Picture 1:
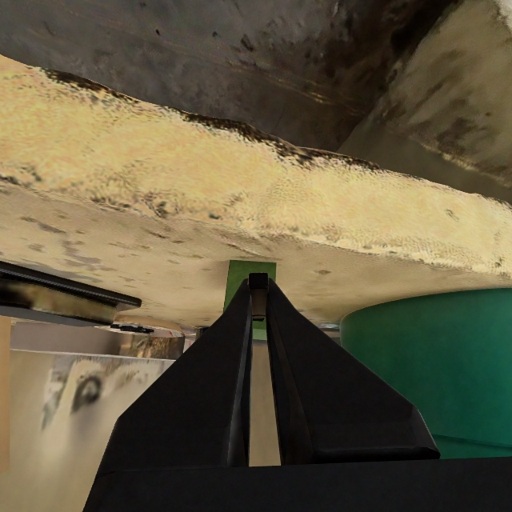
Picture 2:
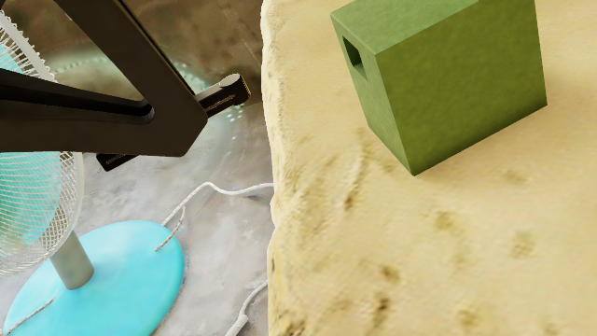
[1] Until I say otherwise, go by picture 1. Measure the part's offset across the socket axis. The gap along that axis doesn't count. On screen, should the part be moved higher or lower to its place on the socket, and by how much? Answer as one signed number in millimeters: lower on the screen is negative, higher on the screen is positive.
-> +7.6 mm

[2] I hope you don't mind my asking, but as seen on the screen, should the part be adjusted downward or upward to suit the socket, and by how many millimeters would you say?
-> Upward, 7.6 mm

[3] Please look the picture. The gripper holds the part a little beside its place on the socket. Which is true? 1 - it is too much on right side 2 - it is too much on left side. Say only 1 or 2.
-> 1
